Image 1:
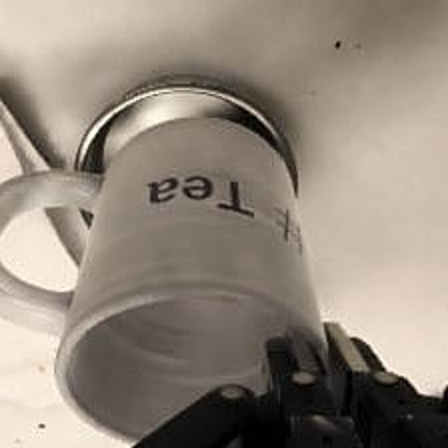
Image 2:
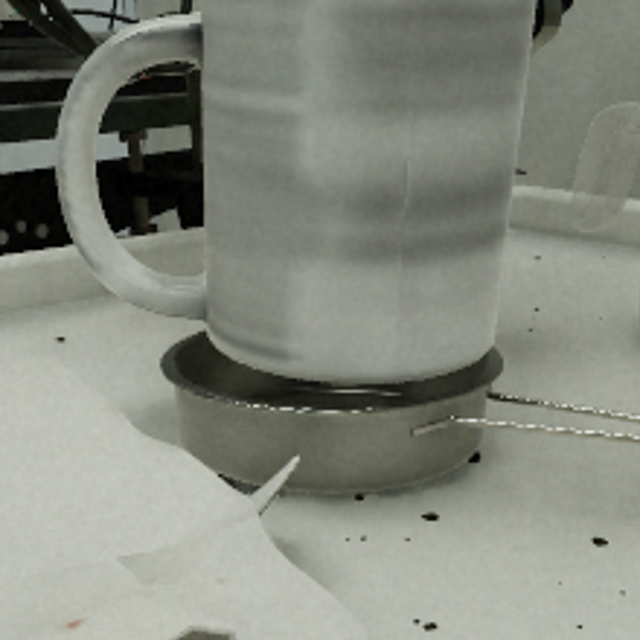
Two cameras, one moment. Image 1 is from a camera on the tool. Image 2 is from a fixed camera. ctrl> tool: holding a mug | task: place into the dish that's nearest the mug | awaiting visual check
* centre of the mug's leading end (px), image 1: [197, 203]
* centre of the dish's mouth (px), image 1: [186, 195]
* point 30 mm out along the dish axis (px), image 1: [183, 234]
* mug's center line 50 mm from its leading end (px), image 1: [196, 284]
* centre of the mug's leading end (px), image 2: [348, 333]
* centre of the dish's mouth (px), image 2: [330, 354]
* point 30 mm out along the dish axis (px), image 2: [331, 248]
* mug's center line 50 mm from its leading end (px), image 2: [358, 150]
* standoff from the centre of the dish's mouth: 5.7 mm
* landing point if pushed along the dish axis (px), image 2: [348, 353]
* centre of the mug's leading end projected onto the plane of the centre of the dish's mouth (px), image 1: [198, 197]

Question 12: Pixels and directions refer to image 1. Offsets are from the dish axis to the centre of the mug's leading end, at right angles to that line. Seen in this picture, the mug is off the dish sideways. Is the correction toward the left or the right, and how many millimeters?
Toward the left, 5.4 mm

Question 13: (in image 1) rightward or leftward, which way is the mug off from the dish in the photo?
rightward

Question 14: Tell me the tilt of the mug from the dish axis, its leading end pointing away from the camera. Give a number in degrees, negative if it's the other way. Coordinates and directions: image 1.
-4

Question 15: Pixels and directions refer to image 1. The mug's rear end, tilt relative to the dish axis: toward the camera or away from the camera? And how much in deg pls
away, 4 deg
